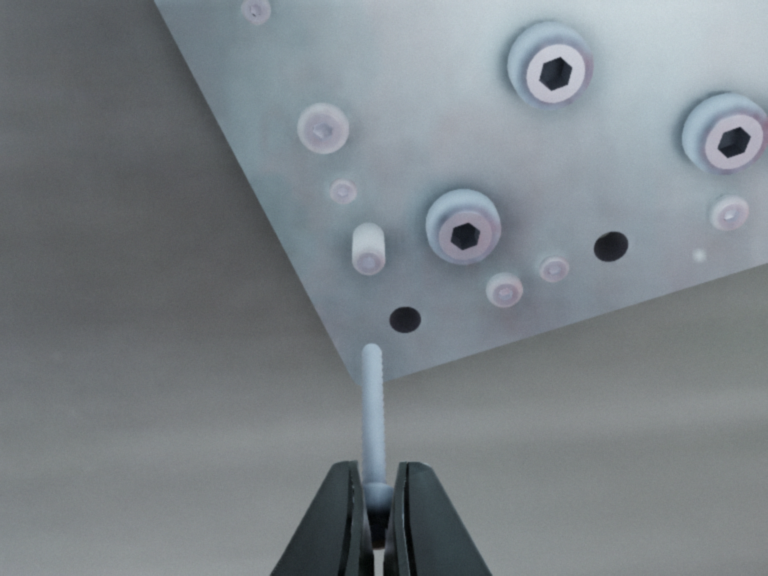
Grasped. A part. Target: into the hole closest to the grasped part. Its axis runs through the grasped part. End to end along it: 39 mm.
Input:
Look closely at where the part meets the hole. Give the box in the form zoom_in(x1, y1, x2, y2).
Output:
zoom_in(180, 230, 500, 550)
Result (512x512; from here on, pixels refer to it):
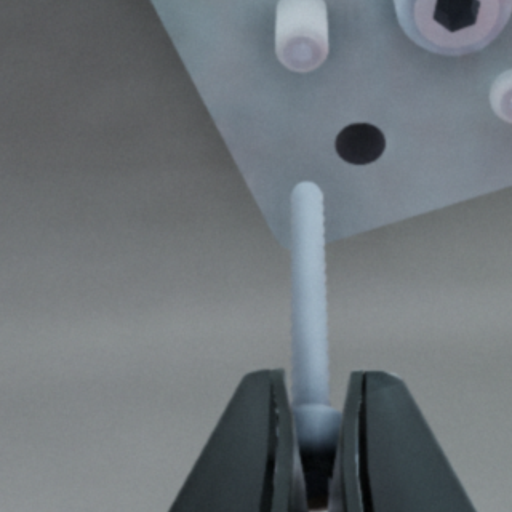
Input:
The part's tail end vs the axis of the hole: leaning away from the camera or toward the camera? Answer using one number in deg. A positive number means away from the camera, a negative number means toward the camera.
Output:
-1
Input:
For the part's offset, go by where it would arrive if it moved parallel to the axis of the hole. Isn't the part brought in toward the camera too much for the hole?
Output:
Yes
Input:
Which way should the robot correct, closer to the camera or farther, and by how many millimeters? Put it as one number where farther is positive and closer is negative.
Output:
+4 mm
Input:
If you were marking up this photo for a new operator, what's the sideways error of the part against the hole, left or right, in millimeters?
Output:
Left, 6 mm
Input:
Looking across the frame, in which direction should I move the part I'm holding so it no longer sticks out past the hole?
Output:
To the right.
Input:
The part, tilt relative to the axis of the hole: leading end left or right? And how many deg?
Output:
0 degrees
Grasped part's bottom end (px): (306, 192)
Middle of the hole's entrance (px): (360, 144)
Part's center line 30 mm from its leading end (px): (310, 397)
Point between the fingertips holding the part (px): (312, 439)
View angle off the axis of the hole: 34 degrees
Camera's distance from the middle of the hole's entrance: 14.5 cm
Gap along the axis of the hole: 14 mm
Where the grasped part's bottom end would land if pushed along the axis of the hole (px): (305, 120)
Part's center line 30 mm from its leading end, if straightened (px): (310, 400)
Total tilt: 1 degree
